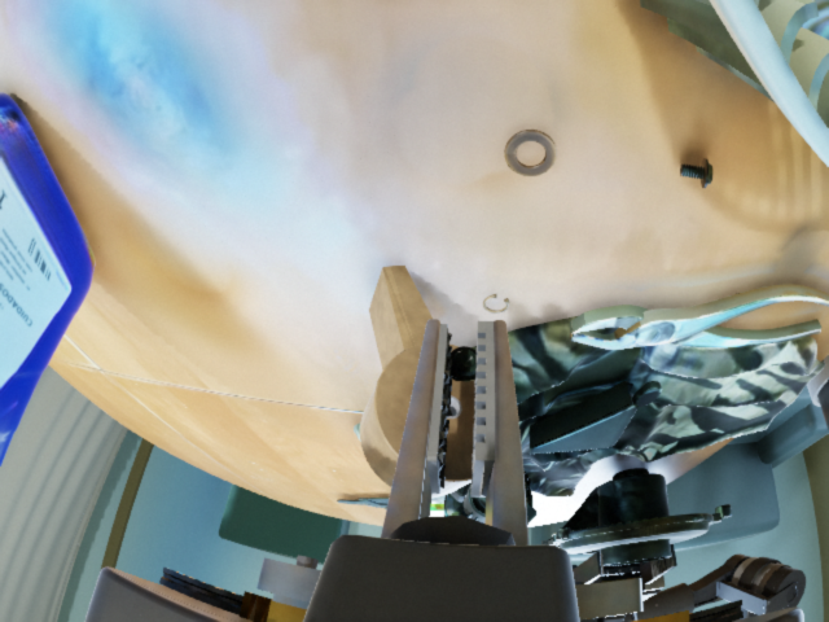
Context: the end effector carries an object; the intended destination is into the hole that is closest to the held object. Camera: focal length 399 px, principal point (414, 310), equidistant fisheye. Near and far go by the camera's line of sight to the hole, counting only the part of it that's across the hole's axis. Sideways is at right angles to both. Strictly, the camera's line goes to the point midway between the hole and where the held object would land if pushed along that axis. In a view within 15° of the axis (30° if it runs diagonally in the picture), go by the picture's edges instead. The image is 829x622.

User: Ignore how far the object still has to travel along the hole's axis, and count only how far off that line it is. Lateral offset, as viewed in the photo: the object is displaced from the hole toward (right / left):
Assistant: Left
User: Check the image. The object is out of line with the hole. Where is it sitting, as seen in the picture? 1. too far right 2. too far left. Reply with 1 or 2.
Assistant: 2
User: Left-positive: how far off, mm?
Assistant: 5 mm
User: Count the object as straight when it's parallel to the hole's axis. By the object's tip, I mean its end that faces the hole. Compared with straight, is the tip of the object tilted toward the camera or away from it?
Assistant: The tip is tilted 12° away from the camera.
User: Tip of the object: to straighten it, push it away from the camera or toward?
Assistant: Toward
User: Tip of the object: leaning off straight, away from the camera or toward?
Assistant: Away
